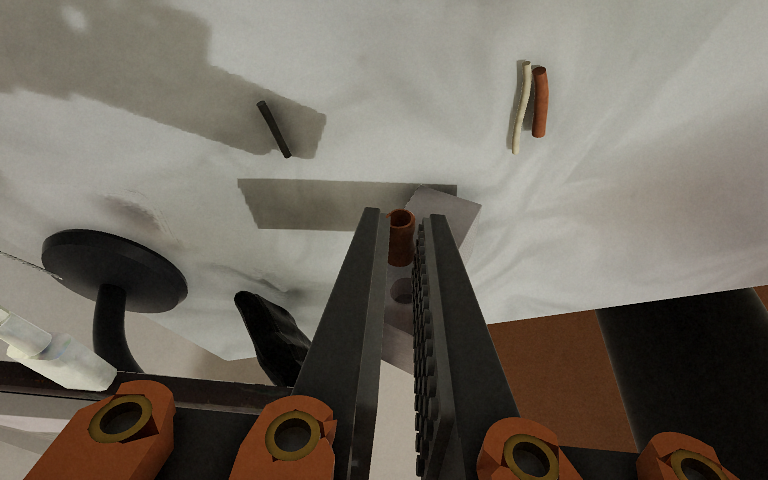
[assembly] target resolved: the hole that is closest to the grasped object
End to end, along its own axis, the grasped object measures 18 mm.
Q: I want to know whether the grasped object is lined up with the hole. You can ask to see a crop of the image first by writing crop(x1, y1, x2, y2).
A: crop(320, 200, 470, 350)
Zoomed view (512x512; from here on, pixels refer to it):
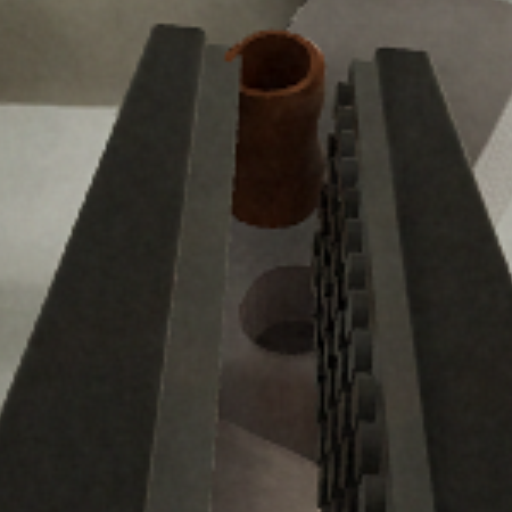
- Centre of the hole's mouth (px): (295, 308)
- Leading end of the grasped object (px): (275, 198)
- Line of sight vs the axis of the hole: 32°
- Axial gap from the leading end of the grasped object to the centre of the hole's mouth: 15.5 mm
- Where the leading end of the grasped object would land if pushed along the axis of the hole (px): (277, 293)
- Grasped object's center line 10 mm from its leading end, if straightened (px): (274, 126)

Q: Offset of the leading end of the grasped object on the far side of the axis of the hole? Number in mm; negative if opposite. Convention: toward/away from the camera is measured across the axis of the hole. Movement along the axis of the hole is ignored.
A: +1.8

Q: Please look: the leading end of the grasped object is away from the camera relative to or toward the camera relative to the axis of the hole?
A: Away

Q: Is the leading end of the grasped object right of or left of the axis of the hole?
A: Left

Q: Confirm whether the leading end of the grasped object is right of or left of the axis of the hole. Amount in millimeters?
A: 1.7 mm left
